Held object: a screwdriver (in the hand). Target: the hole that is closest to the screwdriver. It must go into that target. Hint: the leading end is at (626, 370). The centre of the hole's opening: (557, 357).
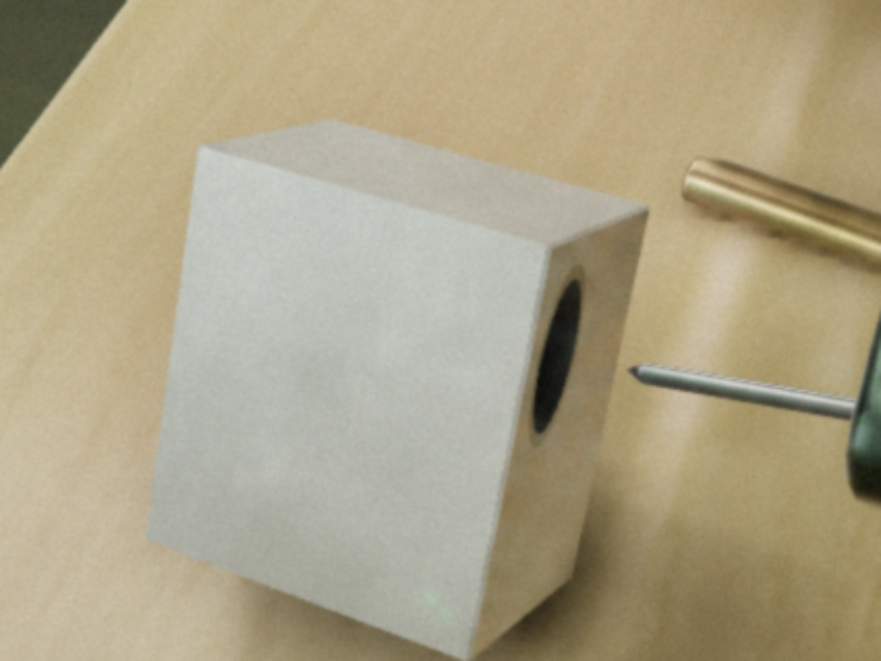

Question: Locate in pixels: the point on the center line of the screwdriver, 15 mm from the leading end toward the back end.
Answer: (752, 392)
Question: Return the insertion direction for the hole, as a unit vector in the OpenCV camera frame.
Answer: [-0.89, -0.28, 0.37]
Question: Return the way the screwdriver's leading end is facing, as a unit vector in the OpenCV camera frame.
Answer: [-0.86, -0.16, 0.49]
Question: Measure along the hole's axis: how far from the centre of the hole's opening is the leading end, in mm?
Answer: 8.8 mm
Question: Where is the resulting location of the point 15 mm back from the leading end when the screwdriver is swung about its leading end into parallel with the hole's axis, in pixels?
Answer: (753, 409)
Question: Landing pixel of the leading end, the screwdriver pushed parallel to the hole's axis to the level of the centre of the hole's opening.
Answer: (554, 348)
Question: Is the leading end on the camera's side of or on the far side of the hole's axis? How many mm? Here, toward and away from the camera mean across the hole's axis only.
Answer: 2.1 mm to the camera's side
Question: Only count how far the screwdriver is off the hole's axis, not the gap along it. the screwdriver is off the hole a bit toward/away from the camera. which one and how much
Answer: toward, 2.1 mm
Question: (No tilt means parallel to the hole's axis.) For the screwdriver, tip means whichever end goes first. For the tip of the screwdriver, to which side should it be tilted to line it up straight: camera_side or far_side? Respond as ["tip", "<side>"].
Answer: ["tip", "camera_side"]
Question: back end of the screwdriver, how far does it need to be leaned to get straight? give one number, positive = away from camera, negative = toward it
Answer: +8°
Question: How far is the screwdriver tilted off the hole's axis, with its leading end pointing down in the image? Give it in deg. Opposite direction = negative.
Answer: +7
